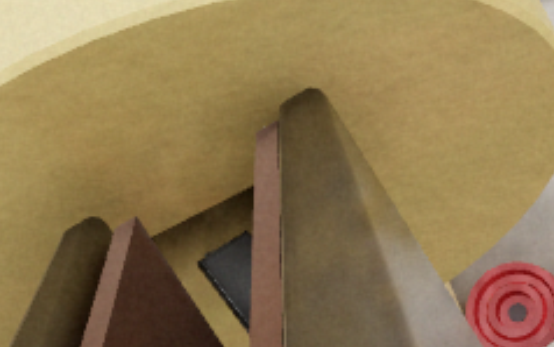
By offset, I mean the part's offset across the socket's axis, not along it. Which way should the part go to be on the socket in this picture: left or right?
left

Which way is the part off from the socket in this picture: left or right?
right

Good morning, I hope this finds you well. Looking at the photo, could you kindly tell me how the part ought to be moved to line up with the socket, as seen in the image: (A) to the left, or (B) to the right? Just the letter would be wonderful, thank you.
A

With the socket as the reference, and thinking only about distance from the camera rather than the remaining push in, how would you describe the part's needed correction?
Further from the camera

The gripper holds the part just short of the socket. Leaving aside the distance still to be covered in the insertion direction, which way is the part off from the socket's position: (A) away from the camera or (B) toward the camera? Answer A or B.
B

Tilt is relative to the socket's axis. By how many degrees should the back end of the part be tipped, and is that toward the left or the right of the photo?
6°, toward the left.

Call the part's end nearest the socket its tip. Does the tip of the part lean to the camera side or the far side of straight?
It leans to the camera side, by 9°.

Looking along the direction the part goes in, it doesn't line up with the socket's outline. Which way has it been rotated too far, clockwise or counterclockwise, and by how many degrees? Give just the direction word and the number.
clockwise 25
